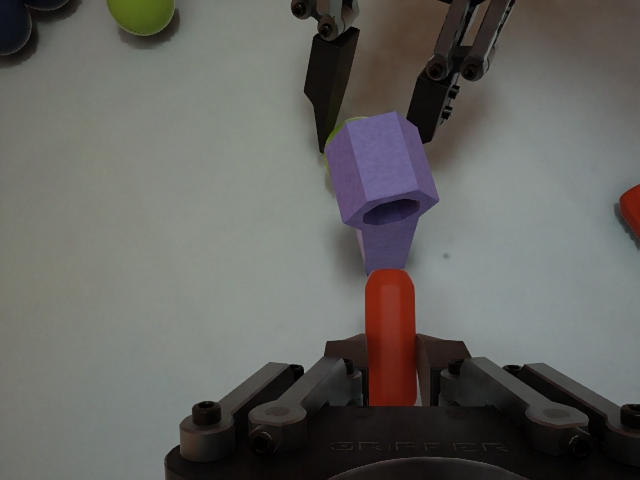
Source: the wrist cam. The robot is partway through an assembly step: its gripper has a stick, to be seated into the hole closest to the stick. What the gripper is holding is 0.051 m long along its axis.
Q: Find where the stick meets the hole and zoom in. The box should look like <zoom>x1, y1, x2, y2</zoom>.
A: <zoom>270, 150, 550, 430</zoom>
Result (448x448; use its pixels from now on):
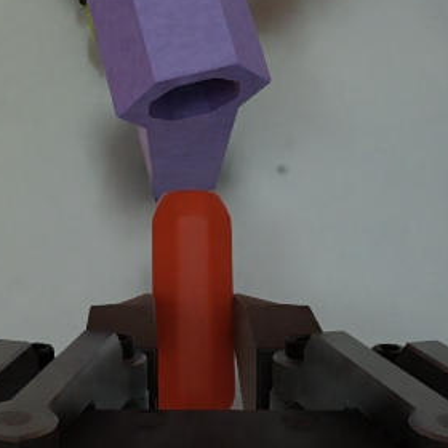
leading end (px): x=190, y=193
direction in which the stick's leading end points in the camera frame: [0.01, -0.98, 0.20]
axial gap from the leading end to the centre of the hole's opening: 16.7 mm
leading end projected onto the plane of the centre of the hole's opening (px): x=172, y=126
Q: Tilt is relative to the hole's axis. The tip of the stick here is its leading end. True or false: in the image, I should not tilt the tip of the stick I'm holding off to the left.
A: False
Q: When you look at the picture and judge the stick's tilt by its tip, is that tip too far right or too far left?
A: The tip is too far right.
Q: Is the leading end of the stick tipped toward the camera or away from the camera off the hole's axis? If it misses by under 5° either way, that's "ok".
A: toward
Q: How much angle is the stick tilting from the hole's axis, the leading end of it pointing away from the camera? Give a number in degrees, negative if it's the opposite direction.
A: -7
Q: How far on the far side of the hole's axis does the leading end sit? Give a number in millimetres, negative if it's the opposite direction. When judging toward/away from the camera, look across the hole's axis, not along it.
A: 12.7
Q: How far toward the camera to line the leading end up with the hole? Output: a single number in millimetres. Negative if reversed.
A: 12.7
